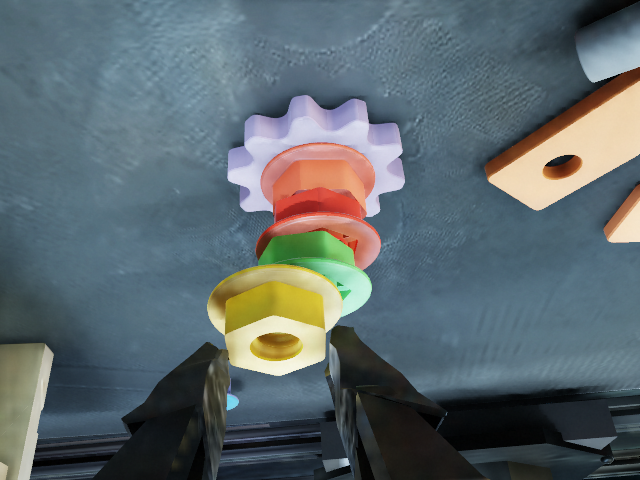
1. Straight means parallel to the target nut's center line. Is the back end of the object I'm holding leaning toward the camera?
Yes.

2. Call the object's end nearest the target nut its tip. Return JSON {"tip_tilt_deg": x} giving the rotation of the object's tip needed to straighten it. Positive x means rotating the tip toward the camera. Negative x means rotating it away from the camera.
{"tip_tilt_deg": 9}

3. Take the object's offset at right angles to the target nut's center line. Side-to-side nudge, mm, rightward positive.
8.4 mm

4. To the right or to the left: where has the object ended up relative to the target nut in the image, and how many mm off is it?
To the left, 8.4 mm

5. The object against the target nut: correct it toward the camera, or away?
away

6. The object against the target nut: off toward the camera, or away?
toward the camera

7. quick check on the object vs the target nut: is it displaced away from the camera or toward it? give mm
toward the camera, 3.8 mm
